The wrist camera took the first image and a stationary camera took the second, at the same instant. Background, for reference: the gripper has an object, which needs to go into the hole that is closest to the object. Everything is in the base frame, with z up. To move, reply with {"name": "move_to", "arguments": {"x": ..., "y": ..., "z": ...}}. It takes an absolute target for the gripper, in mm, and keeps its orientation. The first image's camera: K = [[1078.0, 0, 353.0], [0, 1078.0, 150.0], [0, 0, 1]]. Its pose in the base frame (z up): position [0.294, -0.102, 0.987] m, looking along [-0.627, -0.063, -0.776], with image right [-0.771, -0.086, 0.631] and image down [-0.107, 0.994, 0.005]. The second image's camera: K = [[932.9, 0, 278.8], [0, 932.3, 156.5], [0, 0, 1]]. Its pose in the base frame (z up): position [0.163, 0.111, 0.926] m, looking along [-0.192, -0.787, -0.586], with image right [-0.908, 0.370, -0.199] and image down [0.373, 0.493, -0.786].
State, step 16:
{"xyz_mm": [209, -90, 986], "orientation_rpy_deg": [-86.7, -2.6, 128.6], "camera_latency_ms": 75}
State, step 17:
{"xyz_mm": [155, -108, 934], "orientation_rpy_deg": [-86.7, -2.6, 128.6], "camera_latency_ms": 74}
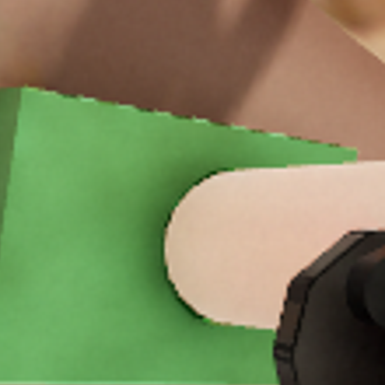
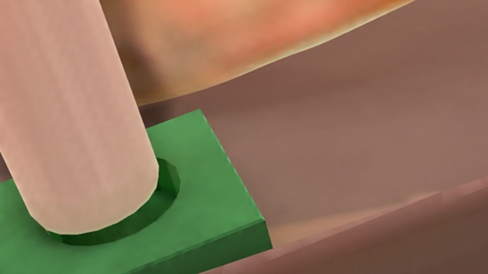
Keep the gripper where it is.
{"name": "move_to", "arguments": {"x": 155, "y": -108, "z": 934}}
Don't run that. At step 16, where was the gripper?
[209, -90, 986]
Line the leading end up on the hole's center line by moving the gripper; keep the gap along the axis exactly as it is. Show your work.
Now at [155, -108, 934]
Move by [-3, 0, 0]
x: 155 - 3 = 152
y: -108 + 0 = -108
z: 934 + 0 = 934
Final answer: {"name": "move_to", "arguments": {"x": 152, "y": -108, "z": 934}}
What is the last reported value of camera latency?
74 ms
